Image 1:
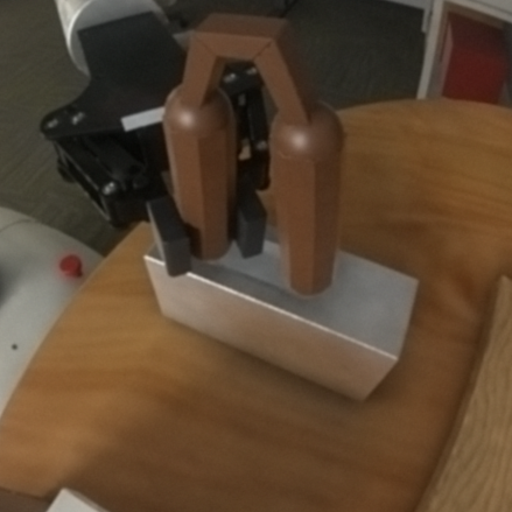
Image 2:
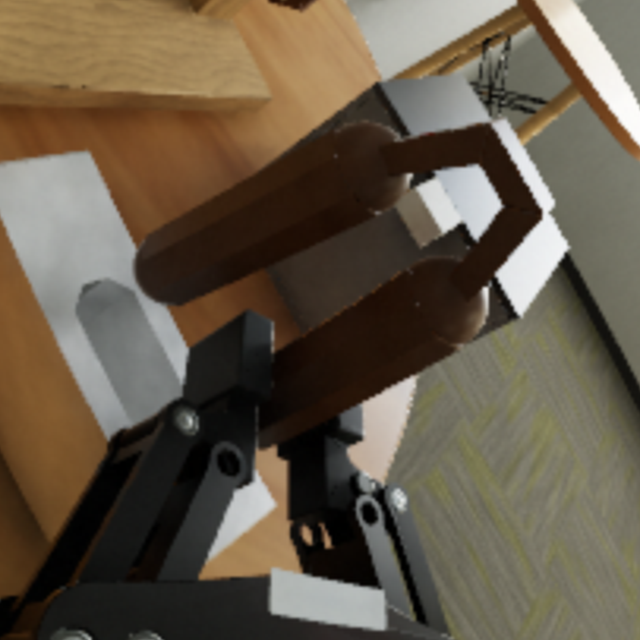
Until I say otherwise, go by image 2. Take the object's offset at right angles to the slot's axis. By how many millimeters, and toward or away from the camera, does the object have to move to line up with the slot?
8 mm toward the camera.
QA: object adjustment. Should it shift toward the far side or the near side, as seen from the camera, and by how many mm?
Near side, 8 mm
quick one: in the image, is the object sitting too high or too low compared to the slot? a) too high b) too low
a
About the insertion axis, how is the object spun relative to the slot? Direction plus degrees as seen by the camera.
CCW 1.8°
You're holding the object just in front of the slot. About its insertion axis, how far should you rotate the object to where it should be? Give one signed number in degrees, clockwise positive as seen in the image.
+1.8°
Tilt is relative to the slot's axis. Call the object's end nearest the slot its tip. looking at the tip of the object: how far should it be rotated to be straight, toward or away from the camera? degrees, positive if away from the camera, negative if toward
+1.8°
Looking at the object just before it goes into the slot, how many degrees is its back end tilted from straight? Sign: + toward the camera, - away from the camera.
-1.8°
